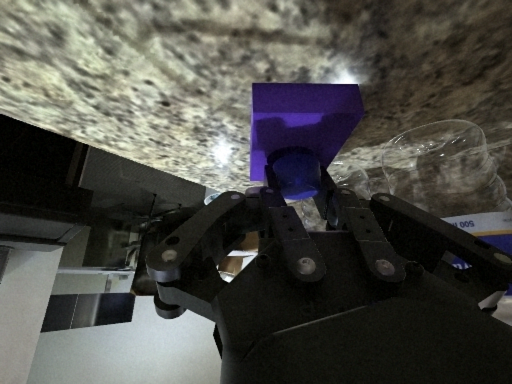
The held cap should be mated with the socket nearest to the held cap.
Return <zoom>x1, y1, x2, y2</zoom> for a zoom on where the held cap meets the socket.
<zoom>250, 120, 360, 230</zoom>
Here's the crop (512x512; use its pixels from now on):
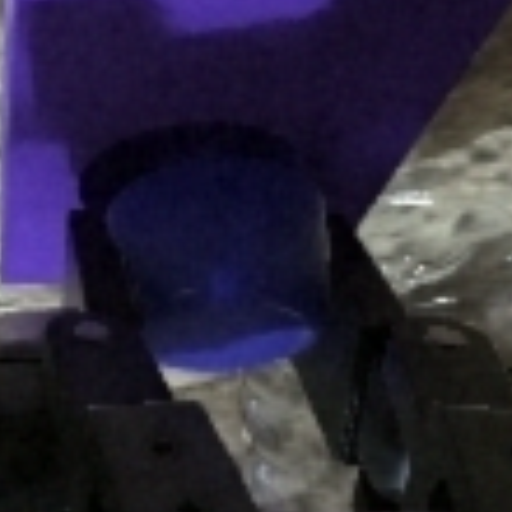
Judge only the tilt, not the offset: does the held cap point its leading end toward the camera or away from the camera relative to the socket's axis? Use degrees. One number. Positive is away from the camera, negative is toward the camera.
3
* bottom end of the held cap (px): (213, 214)
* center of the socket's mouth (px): (189, 183)
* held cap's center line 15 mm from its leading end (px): (220, 306)
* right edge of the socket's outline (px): (303, 170)
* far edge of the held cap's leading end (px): (216, 264)
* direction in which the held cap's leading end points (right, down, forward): [0.00, -0.91, 0.42]
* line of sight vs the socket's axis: 61°
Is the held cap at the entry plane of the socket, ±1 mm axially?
no
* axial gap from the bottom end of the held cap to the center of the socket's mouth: 5 mm
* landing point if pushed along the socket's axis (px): (210, 186)
